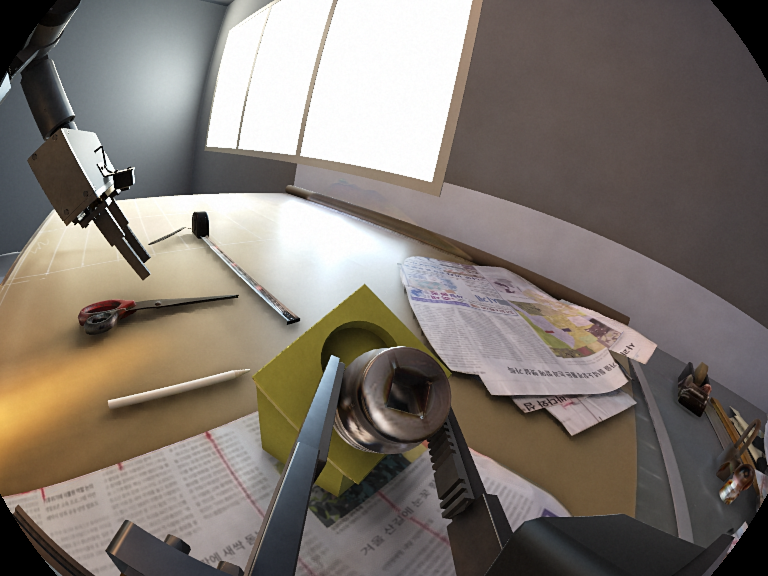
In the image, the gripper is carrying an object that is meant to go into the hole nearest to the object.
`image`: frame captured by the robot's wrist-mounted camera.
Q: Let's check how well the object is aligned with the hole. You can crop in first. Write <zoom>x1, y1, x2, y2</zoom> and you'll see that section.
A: <zoom>160, 220, 500, 560</zoom>
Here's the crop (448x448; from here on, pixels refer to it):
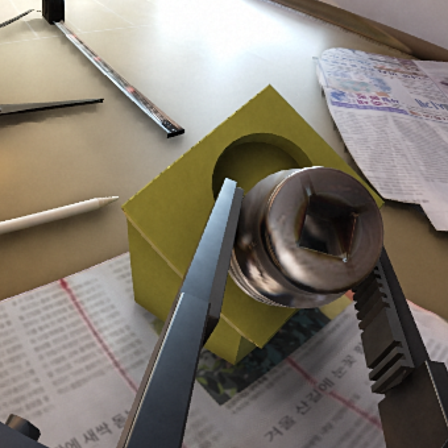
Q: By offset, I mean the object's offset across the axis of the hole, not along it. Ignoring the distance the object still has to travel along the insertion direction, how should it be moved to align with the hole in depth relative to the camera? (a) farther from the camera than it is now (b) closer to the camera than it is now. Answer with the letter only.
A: a
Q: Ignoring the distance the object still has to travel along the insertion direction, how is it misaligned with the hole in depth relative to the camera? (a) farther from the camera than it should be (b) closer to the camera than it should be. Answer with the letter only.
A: b
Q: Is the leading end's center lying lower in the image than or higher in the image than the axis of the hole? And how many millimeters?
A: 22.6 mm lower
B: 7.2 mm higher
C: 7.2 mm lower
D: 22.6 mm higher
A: A
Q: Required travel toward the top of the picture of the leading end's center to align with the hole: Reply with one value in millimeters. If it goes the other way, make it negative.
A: 22.6
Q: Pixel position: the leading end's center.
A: [282, 245]
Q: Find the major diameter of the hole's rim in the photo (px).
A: 111
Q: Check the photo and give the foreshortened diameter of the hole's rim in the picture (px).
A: 103
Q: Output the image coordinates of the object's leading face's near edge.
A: [228, 273]
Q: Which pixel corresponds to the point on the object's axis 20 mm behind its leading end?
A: [303, 237]
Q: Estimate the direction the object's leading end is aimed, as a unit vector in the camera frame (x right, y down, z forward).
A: [-0.34, 0.46, 0.82]
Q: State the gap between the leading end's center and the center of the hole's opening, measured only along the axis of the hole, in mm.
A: 18.8
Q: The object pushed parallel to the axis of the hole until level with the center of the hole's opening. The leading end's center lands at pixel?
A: [267, 248]
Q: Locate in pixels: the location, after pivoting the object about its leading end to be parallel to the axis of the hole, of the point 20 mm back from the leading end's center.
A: [303, 240]
